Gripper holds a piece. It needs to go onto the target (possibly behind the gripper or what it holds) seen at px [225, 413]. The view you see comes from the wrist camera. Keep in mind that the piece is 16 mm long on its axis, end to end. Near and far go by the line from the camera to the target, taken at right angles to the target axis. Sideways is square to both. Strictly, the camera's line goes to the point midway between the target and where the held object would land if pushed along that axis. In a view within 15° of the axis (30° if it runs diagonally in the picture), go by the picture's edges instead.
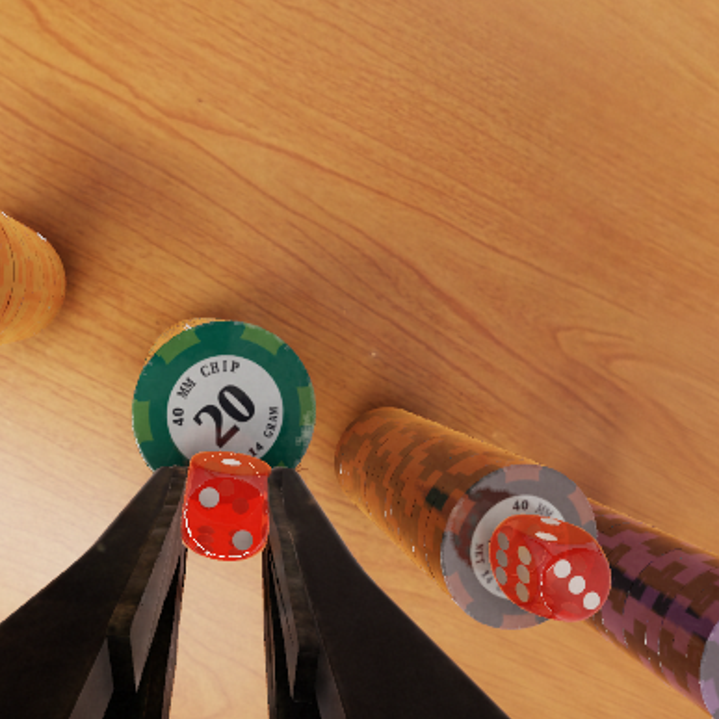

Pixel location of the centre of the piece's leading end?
(226, 487)

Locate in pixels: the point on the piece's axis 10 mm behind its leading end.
(226, 506)

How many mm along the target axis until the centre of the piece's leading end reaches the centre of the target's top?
Unclear from nearly end-on: probably 0 to 5 mm. A side view would help.

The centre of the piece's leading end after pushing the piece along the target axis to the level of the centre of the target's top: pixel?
(224, 483)

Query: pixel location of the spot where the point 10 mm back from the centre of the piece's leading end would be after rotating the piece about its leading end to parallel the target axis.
(233, 507)

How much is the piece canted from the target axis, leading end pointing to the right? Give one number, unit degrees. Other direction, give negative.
6

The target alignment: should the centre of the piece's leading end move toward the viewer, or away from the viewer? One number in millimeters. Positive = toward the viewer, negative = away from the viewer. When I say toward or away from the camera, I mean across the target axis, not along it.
14.0

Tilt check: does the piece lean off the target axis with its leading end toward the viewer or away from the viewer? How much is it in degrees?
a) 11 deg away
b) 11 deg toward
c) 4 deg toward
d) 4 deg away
d

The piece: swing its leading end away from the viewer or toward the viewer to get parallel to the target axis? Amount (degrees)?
4 deg toward
